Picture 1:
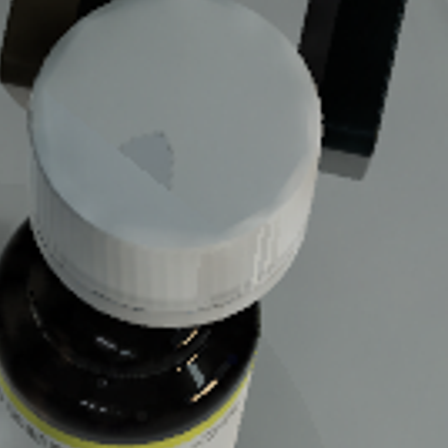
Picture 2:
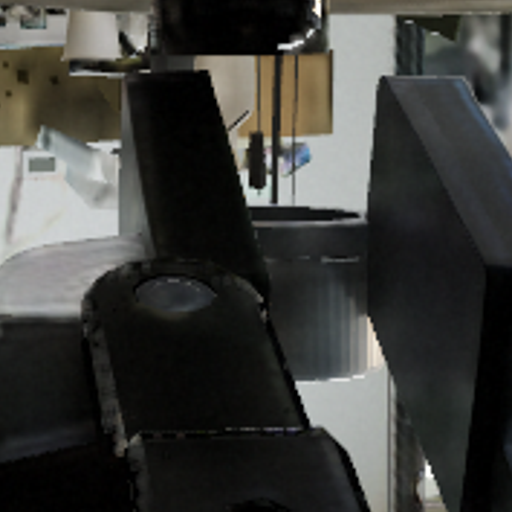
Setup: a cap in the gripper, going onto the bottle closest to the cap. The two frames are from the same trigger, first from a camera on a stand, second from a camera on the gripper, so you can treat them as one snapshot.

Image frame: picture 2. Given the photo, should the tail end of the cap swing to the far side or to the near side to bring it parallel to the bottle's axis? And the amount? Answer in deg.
1° to the far side
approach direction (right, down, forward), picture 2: [-0.01, -1.00, -0.07]
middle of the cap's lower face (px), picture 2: (270, 213)
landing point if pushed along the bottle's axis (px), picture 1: (160, 270)
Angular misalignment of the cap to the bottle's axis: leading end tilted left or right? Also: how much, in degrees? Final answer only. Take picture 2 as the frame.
1° right
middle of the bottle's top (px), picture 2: (240, 53)
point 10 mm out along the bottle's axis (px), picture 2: (240, 163)
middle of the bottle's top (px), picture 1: (127, 266)
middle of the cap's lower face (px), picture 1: (168, 198)
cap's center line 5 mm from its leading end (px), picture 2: (270, 268)
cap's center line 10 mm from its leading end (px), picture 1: (173, 139)
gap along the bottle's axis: 14.6 mm
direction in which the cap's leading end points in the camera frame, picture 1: [-0.02, 0.31, 0.95]
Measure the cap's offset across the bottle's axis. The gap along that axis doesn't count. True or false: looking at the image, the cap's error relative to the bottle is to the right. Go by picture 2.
True
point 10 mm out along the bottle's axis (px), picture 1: (131, 218)
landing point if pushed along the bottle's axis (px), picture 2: (270, 53)
